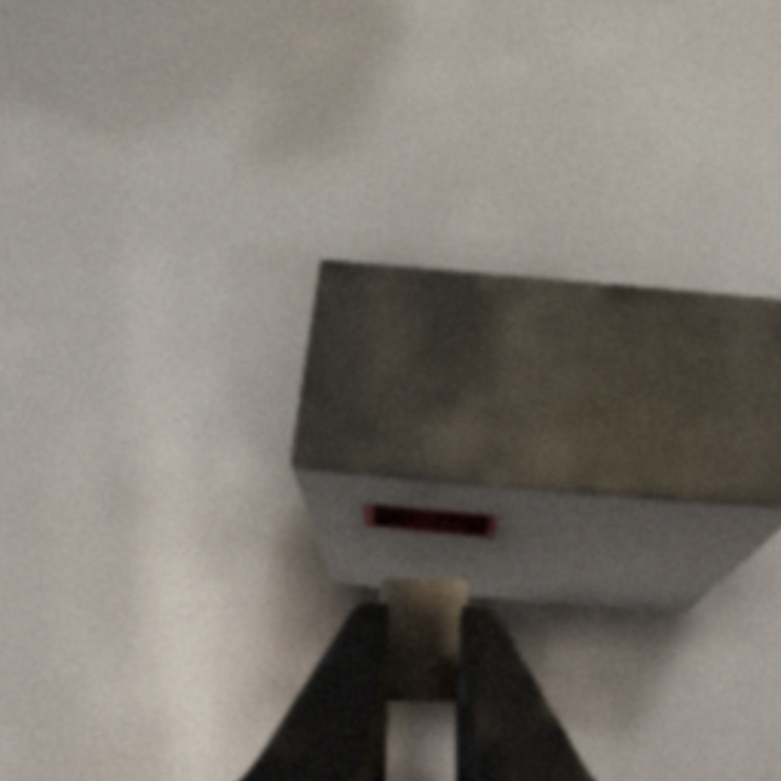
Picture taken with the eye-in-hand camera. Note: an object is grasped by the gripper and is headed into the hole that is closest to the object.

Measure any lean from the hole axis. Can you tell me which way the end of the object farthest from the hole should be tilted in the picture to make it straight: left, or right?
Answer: Left
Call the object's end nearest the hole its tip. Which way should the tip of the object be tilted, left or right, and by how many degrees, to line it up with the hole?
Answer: Right, 5 degrees
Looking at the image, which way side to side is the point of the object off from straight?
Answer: Left
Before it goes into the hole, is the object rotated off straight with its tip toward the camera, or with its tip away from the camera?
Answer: It's rotated with its tip toward the camera.
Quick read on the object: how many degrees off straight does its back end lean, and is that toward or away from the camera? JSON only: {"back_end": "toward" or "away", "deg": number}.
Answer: {"back_end": "away", "deg": 16}
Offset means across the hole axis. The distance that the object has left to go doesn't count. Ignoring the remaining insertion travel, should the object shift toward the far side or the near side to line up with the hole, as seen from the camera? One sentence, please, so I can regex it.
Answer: It should shift toward the near side.
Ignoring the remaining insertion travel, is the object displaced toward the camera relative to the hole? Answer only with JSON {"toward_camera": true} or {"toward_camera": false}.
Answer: {"toward_camera": false}
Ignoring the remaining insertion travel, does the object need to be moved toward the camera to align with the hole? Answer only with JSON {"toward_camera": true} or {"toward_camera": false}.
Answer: {"toward_camera": true}
